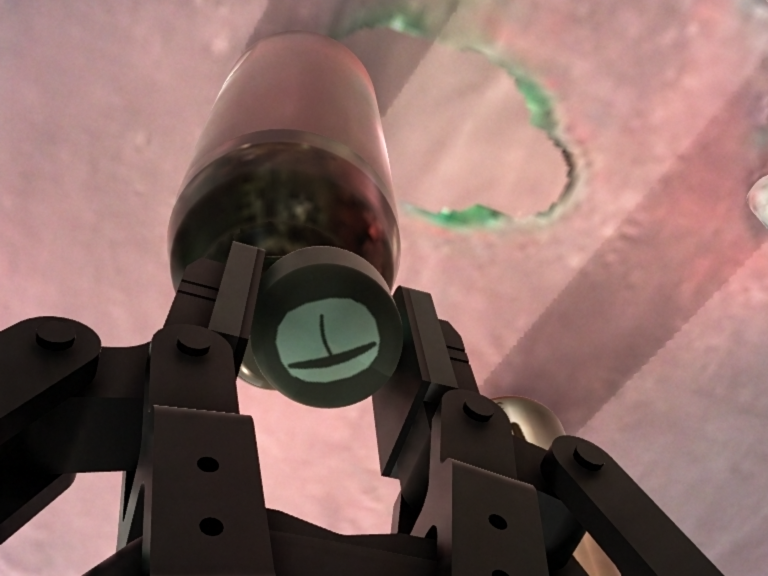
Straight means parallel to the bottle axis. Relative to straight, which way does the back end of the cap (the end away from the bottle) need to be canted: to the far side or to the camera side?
Far side
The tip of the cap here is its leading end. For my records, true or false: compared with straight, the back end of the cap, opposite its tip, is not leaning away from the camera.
True
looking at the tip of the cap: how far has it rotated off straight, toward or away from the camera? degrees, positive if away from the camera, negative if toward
+11°
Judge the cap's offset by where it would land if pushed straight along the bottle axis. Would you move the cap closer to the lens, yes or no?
No
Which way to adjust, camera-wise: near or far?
Far.
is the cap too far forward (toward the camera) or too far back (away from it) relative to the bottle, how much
too far forward, 14.9 mm
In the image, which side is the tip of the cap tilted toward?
Left
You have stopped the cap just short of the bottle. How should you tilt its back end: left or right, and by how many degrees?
Left, 3°
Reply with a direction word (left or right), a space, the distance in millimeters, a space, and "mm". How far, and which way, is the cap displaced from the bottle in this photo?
right 9.4 mm
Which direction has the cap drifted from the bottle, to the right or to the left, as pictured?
It has drifted to the right.
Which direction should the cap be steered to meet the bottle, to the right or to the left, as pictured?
It should be steered to the left.
